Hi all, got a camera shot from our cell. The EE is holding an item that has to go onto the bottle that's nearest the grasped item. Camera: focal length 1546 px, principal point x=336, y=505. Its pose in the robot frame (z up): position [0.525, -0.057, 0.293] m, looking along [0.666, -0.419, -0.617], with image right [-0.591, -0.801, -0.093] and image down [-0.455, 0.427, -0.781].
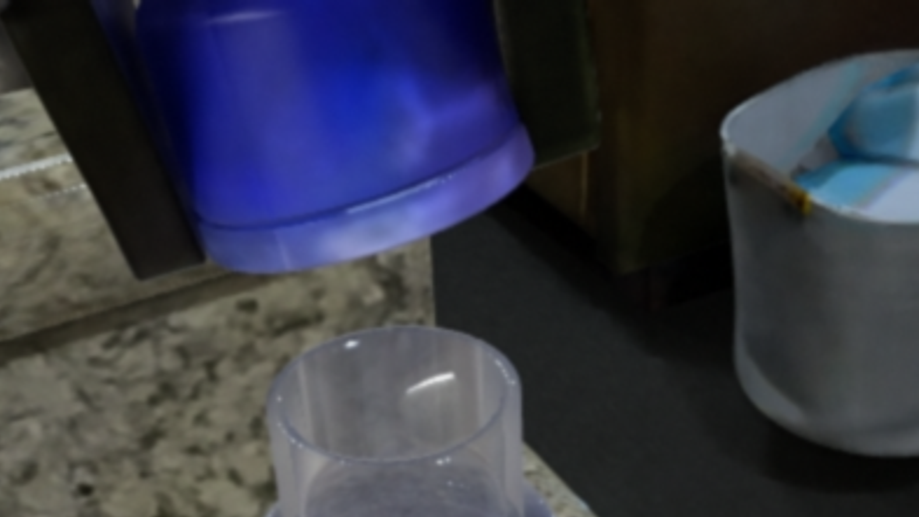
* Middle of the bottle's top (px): x=392, y=393
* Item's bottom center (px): x=369, y=202
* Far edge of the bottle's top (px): x=386, y=326
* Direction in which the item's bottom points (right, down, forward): [0.28, 0.85, 0.44]
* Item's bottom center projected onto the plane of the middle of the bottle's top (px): x=386, y=392

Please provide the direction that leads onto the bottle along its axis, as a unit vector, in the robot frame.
[0.00, 0.00, -1.00]

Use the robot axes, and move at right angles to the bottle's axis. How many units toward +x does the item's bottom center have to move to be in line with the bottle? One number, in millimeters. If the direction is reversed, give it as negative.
-0.6

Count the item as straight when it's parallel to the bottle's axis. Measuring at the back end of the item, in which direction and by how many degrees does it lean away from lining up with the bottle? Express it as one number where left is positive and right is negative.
+11.0°

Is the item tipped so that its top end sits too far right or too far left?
left

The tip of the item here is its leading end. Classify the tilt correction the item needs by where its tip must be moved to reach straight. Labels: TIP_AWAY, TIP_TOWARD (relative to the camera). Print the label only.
TIP_AWAY

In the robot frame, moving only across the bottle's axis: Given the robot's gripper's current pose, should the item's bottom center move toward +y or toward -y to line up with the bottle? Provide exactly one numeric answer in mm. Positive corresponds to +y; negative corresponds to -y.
-0.3

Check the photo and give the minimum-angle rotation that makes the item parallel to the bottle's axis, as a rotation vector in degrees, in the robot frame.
[3, -15, 0]
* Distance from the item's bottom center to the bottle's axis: 0.6 mm
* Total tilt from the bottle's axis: 15.4°
